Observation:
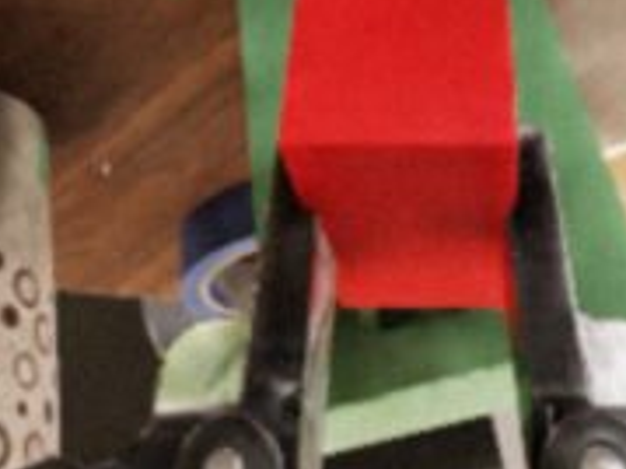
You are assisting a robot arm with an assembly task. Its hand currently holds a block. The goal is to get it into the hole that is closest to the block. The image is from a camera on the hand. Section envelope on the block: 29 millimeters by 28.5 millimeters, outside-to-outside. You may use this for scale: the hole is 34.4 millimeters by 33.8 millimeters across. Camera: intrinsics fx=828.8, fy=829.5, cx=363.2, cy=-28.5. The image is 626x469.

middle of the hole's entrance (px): [431, 225]
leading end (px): [424, 229]
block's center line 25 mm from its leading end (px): [415, 166]
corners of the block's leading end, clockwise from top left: [350, 159], [499, 157], [509, 310], [341, 308]
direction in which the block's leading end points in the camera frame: [0.11, 0.64, 0.76]
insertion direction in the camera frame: [0.30, 0.59, 0.75]
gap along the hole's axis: 9.4 mm
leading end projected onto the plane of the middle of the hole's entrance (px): [435, 247]
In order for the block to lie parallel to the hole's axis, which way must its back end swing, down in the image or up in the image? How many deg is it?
1 degree down
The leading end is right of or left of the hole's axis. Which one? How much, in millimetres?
0.6 mm right
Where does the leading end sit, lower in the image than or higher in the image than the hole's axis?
lower
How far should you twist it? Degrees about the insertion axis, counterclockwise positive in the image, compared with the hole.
+12
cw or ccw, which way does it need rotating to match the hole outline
ccw
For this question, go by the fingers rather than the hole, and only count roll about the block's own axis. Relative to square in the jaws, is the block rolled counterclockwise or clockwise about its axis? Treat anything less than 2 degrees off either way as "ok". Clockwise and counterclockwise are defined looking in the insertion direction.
ok
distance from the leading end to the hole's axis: 4.4 mm
